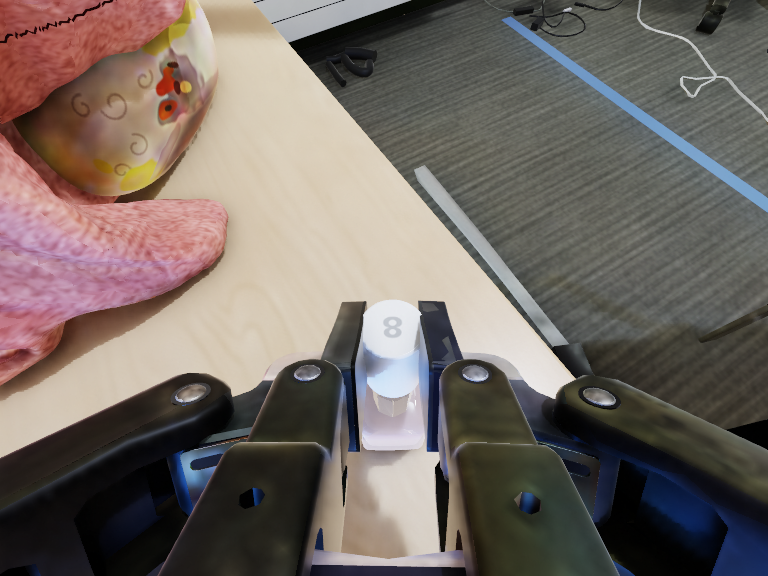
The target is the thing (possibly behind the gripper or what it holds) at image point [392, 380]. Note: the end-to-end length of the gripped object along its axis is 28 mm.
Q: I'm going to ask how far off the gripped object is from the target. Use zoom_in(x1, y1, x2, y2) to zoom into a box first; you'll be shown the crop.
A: zoom_in(330, 290, 440, 400)
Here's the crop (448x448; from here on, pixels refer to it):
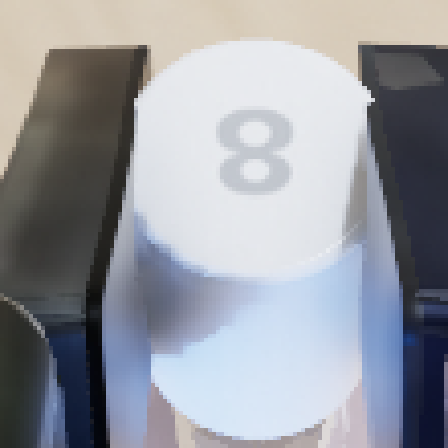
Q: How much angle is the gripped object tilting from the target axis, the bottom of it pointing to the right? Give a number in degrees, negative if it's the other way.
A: 0
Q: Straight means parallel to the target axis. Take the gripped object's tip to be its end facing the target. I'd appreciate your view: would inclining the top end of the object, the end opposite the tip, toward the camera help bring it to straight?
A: Yes
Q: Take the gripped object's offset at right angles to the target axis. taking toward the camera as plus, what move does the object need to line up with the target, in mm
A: +2.2 mm
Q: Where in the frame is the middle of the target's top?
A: [255, 368]
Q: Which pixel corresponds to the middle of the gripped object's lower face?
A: [256, 324]
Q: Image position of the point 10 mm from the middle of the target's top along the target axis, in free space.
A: [256, 330]
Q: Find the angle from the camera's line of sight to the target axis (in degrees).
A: 15
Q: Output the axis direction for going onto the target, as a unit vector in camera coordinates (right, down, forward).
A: [0.02, 0.48, 0.88]
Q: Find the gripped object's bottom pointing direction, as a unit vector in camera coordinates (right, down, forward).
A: [0.02, 0.56, 0.83]
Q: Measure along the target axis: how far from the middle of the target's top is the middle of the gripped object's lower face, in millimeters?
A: 4.1 mm
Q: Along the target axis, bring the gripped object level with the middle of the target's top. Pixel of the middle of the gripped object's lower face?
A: [256, 340]
